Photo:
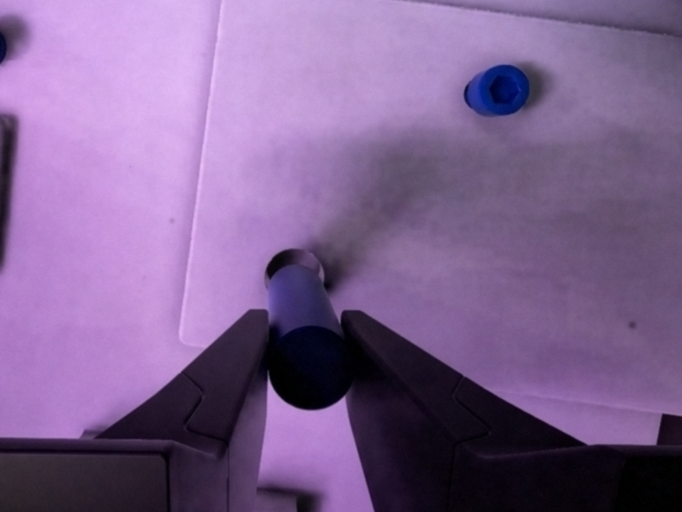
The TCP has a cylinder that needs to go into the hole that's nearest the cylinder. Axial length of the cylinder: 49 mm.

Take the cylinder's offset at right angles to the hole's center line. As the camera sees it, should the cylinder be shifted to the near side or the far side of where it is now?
the near side
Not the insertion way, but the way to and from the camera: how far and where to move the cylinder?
3.0 mm closer to the camera
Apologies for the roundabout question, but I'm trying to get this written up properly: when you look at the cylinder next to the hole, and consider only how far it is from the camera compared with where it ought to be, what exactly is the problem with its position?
It's too far from the camera
